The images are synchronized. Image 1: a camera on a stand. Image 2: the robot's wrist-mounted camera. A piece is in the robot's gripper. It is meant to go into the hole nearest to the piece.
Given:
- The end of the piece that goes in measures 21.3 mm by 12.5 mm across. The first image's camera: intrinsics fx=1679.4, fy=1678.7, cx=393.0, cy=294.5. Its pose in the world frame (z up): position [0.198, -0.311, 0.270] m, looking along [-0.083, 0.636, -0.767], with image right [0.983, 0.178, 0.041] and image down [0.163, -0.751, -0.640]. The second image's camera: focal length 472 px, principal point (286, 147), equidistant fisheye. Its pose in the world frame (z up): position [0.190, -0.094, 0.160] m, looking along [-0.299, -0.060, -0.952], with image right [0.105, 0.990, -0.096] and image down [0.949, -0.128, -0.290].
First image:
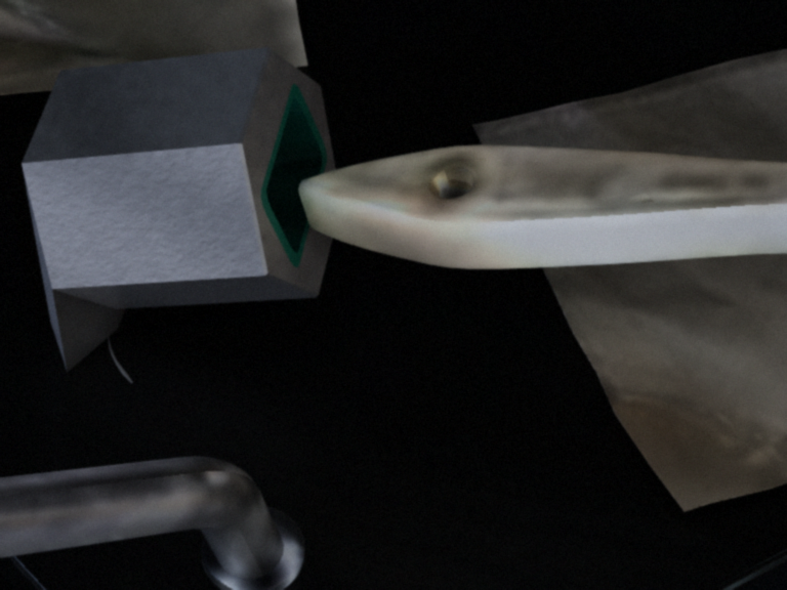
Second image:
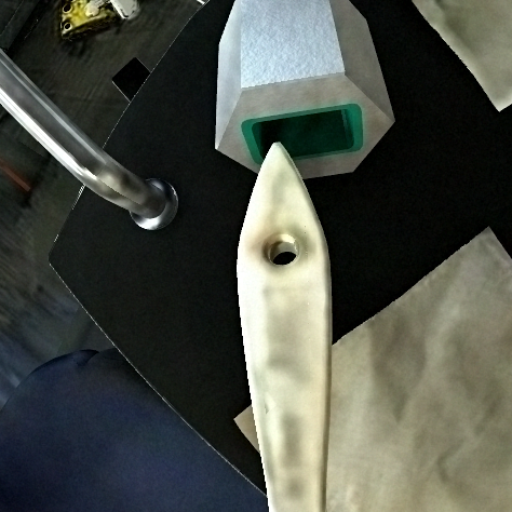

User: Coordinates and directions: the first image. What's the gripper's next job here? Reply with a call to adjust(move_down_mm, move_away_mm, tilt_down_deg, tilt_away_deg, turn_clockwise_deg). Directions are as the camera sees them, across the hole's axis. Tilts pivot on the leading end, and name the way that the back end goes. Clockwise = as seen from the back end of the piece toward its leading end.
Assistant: adjust(-5.8, 4.5, -4, -2, -3)
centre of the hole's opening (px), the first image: (295, 175)
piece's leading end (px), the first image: (304, 205)
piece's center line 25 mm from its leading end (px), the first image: (435, 205)
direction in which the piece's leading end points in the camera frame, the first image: [-0.96, -0.02, 0.28]
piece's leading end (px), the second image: (278, 151)
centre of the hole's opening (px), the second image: (304, 136)
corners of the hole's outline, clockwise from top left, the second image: (249, 123), (351, 107), (354, 148), (262, 161)
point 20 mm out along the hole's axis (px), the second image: (312, 201)
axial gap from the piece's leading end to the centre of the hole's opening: 3.2 mm
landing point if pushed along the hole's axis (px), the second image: (278, 142)
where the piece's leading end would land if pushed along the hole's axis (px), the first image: (289, 206)
